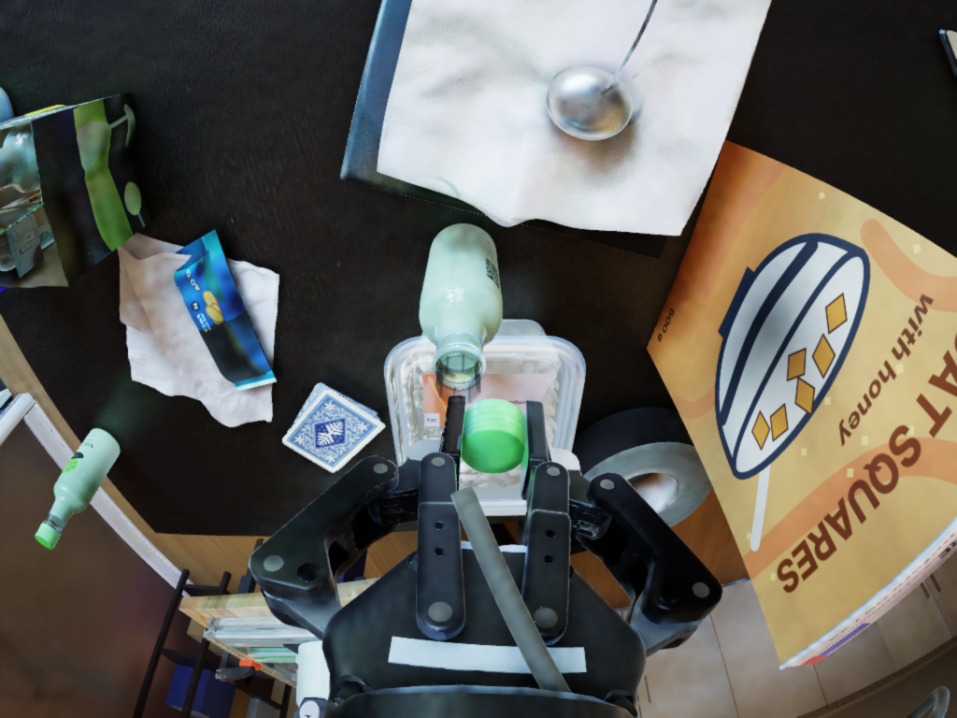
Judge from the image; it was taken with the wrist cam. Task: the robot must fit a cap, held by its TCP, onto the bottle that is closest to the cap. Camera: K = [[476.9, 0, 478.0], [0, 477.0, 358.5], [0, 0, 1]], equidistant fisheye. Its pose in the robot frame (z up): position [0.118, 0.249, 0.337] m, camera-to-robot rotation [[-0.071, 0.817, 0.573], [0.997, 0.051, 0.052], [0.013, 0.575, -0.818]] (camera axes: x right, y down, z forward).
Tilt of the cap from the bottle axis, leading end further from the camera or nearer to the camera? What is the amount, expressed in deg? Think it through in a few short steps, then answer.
Leading end at [494, 422]
10 mm back along its center line: [493, 439]
If it were straight, that would be at [495, 439]
The difference has a component of 0.1 px further from the camera
At about 1.78 px/mm, that's 0.1 / 1.78 = 0.1 mm
Its rear end leans asin(0.1 / 10) = 1° that way, so its leading end points nearer to the camera
=> Nearer, 1°
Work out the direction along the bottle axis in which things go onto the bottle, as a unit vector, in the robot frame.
[0.00, 0.00, -1.00]
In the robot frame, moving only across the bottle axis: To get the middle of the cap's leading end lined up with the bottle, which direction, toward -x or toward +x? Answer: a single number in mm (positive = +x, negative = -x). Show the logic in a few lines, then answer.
Move to the right ≈ -15.1 mm, along [-0.08, 1.00, 0.00]
Move further from the camera ≈ -0.5 mm, along [1.00, 0.08, 0.00]
x: -15.1 × -0.08 + -0.5 × 1.0 = 0.7 mm
=> 0.7
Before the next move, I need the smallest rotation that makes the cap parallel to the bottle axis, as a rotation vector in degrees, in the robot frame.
[-4, -1, 0]
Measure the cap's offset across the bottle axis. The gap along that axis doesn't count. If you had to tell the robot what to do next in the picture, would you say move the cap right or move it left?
I'd say move it left.
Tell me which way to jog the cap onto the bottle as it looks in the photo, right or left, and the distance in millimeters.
Left, 15.1 millimeters
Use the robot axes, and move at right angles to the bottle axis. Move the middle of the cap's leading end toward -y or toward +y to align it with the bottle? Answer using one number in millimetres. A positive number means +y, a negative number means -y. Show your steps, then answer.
Move to the right ≈ -15.1 mm, along [-0.08, 1.00, 0.00]
Move further from the camera ≈ -0.5 mm, along [1.00, 0.08, 0.00]
y: -15.1 × 1.0 + -0.5 × 0.08 = -15.1 mm
=> -15.1
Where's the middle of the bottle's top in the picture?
[458, 388]
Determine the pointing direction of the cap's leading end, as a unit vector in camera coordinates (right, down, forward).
[0.06, -0.58, 0.81]
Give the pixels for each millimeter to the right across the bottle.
2.2
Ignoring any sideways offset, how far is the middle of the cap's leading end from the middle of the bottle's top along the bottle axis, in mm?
21.9 mm
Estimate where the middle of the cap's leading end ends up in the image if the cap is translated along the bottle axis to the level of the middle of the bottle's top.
[492, 388]
